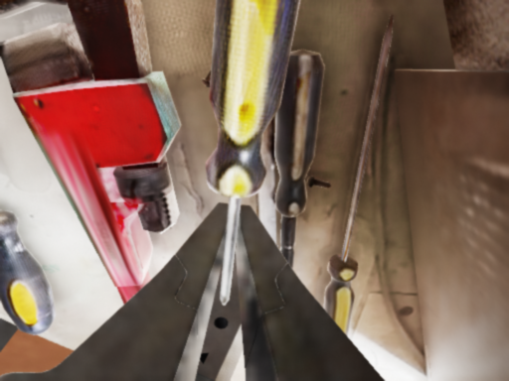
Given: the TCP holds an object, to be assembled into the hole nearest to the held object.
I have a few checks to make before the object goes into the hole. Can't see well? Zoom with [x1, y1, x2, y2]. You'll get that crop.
[170, 250, 270, 350]
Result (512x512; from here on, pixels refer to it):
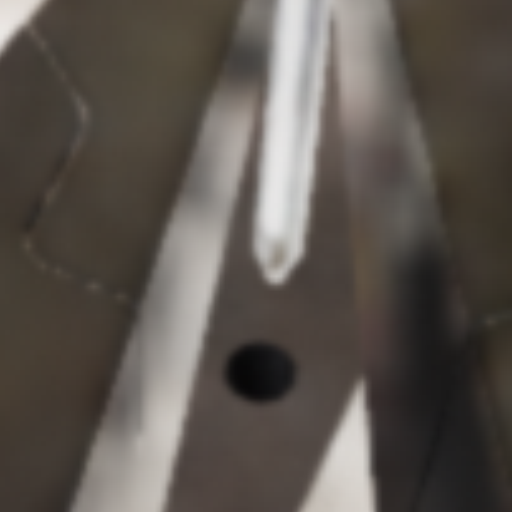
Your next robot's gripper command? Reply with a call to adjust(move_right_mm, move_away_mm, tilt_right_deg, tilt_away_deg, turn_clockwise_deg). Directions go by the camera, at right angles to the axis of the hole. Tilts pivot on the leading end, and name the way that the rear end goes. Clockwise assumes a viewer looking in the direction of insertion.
adjust(-0.2, -4.6, 0, 5, 0)
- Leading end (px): [274, 275]
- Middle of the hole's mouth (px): [260, 372]
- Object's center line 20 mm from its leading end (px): [295, 123]
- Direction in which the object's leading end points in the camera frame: [-0.14, 0.83, 0.54]
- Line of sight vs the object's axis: 36 degrees
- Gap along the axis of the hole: 7.2 mm
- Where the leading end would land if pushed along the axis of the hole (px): [268, 329]
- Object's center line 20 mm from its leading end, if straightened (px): [294, 108]
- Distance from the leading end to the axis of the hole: 4.6 mm
